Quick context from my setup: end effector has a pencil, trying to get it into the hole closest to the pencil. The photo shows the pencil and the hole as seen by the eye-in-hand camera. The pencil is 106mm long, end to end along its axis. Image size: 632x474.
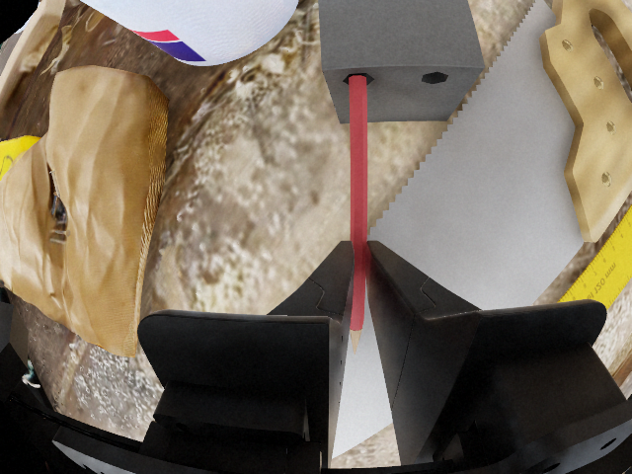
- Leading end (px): [357, 77]
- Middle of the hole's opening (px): [358, 80]
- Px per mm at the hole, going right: 2.8
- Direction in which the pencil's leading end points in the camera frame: [-0.01, -0.97, -0.23]
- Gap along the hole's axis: 1 mm
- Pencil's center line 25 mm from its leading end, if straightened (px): [362, 146]
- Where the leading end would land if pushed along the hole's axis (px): [357, 76]
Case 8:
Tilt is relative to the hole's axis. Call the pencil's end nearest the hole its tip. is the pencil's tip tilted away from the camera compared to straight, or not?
no
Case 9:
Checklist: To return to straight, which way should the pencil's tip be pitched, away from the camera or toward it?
The tip should be pitched 11° away from the camera.
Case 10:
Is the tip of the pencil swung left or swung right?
It's swung right.
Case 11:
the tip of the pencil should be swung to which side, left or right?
left
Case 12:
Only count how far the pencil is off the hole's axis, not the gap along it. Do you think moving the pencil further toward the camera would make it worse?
Yes
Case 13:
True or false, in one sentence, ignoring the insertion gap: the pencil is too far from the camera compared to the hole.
False, it is not too far from the camera.
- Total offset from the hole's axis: 3 mm
